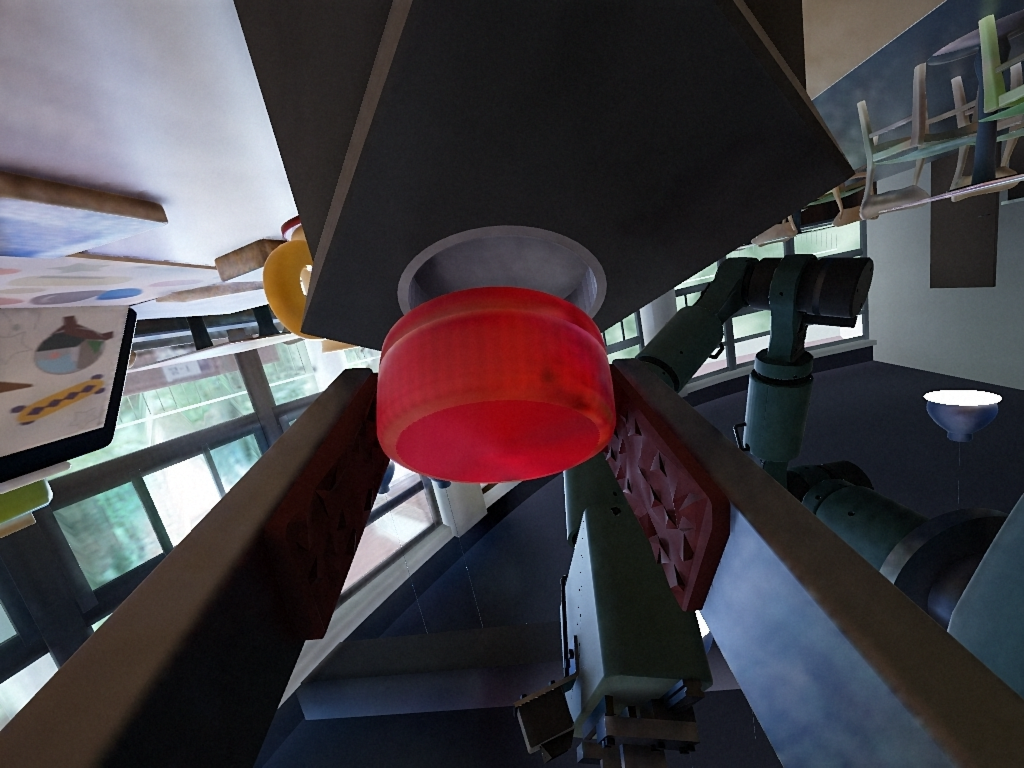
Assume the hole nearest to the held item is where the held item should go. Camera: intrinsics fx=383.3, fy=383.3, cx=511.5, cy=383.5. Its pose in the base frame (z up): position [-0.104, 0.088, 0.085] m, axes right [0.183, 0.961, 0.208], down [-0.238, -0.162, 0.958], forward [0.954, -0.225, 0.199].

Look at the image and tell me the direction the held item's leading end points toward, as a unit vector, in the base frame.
[0.69, -0.05, -0.72]
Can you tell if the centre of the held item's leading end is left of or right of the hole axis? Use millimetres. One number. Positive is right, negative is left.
-2.5
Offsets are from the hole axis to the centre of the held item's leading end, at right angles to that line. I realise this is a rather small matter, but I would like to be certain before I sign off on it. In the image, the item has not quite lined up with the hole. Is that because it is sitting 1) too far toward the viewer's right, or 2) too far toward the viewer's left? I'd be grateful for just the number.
2
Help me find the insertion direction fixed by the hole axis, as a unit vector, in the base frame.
[0.59, 0.00, -0.81]
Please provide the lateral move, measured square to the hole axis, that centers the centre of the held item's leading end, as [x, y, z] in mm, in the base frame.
[7.0, 0.1, 5.1]
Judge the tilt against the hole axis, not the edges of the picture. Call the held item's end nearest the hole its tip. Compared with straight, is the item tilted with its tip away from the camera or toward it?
It's tilted with its tip away from the camera.
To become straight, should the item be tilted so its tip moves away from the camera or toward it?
It should be tilted so its tip moves toward the camera.
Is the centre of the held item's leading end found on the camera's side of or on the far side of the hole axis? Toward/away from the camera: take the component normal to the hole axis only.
Camera's side
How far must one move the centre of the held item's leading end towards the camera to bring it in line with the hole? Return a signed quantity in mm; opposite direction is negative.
-8.3
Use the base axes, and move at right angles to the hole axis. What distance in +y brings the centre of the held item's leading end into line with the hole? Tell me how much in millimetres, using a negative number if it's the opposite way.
0.1
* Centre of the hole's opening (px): [503, 304]
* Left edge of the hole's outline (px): [410, 309]
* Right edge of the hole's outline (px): [595, 300]
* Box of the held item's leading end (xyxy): [382, 284, 603, 415]
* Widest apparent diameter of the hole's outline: 189 px
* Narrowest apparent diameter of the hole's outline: 114 px
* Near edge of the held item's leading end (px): [488, 284]
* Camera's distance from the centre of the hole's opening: 9.1 cm
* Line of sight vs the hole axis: 55°
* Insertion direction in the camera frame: [-0.06, -0.91, 0.40]
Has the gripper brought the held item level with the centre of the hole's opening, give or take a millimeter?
No
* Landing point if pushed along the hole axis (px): [490, 282]
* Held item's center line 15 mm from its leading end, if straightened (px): [498, 442]
